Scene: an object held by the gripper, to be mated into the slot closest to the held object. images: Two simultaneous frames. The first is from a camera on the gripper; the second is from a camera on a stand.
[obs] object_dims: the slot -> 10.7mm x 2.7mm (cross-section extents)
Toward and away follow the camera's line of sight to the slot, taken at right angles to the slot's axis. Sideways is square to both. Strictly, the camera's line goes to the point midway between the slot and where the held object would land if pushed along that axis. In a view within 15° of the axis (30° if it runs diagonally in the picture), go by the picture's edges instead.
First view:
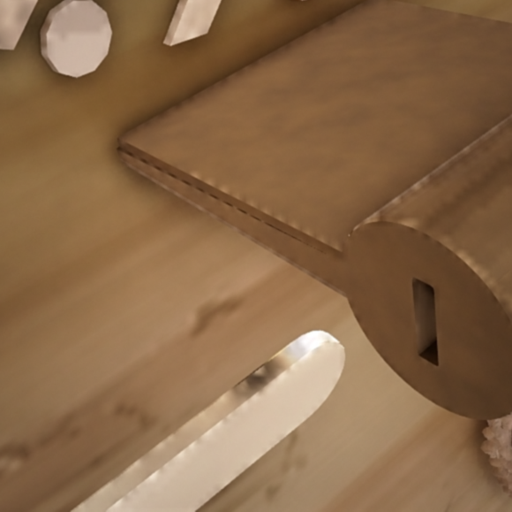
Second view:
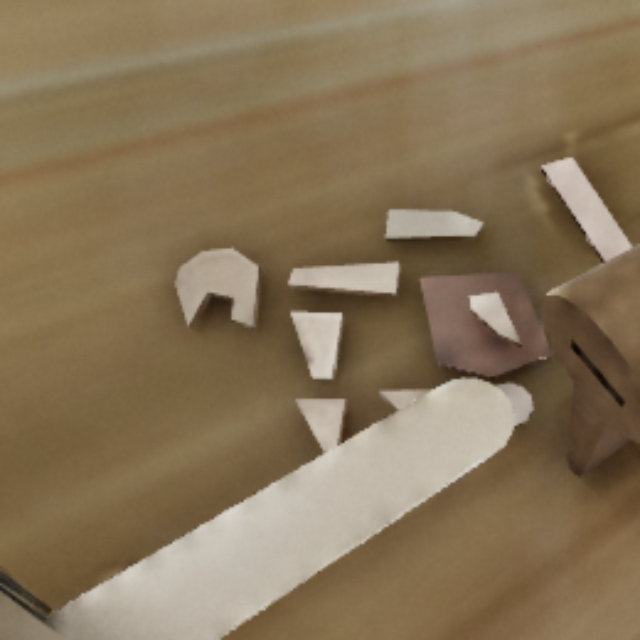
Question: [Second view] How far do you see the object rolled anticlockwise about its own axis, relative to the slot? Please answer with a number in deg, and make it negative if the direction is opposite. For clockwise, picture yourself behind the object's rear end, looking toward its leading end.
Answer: -10.4
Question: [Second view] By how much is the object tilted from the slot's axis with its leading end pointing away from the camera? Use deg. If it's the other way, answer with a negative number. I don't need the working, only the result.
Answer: -0.6
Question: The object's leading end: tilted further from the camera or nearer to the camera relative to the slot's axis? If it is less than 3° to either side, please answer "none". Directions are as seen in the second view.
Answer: none
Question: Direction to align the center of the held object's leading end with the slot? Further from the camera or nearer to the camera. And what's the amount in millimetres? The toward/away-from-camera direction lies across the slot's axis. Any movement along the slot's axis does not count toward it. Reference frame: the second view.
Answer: Nearer, 1.9 mm
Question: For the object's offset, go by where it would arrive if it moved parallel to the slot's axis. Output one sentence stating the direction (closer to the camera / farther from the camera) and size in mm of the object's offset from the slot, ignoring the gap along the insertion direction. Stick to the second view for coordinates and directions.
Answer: The object is 1.9 mm farther from the camera.
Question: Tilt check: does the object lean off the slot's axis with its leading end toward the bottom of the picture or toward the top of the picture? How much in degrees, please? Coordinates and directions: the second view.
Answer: Up, 0.7°
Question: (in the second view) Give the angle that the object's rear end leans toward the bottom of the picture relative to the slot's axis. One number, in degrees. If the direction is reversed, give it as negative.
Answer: 0.7
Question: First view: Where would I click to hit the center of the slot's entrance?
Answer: [425, 322]
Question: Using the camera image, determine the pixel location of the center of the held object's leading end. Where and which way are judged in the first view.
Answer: [338, 350]
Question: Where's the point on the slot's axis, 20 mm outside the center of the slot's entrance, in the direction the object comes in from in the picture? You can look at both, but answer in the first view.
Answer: [276, 447]
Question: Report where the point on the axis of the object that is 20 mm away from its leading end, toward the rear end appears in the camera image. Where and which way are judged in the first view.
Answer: [163, 489]
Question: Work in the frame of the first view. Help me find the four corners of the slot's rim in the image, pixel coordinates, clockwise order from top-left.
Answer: [411, 275], [433, 287], [438, 367], [417, 355]
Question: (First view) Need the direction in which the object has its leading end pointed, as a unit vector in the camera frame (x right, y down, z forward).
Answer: [0.75, -0.50, 0.43]
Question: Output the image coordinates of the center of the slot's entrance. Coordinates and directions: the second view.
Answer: [597, 374]
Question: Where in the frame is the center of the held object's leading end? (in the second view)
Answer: [505, 396]
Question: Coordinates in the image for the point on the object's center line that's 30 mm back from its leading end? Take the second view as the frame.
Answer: [242, 561]
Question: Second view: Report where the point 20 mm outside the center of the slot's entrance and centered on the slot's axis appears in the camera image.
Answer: [456, 464]
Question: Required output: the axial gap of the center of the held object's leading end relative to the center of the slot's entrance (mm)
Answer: 10.7 mm
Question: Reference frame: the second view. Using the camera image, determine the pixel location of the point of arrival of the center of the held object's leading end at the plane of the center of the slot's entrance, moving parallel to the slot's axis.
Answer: [577, 353]
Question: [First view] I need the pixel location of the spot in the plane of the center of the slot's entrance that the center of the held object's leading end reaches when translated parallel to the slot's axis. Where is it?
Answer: [416, 288]
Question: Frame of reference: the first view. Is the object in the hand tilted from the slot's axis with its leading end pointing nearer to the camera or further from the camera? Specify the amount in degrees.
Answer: Nearer, 0.8°
